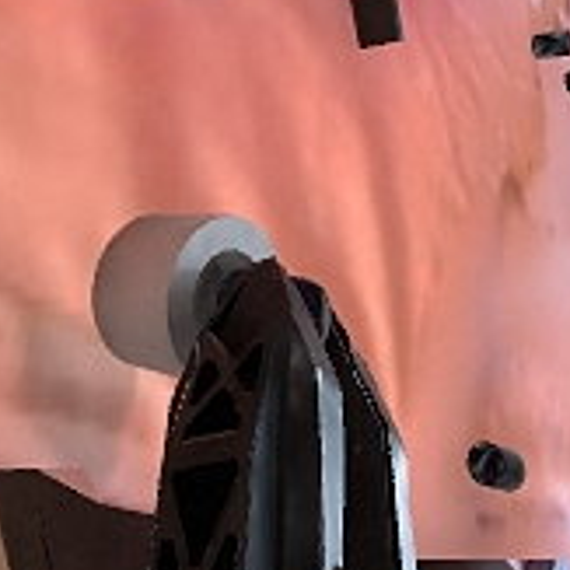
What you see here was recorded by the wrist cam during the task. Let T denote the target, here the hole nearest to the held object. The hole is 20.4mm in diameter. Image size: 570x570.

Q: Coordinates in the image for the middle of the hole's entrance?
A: [230, 299]
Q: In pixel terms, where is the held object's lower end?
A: [240, 303]
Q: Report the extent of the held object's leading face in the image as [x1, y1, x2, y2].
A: [215, 267, 264, 339]
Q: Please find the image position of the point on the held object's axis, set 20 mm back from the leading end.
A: [315, 320]
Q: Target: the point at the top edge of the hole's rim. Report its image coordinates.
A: [236, 249]
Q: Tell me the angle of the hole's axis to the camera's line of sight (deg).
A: 45.3 degrees
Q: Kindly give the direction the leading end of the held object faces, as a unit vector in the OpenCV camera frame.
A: [-0.69, 0.03, 0.72]
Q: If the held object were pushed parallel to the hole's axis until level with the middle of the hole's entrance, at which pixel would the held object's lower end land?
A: [236, 302]
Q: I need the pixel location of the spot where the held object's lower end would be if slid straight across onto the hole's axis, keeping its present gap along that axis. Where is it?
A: [234, 299]
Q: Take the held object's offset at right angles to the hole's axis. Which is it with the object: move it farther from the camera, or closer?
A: Move it closer to the camera, 2 mm.
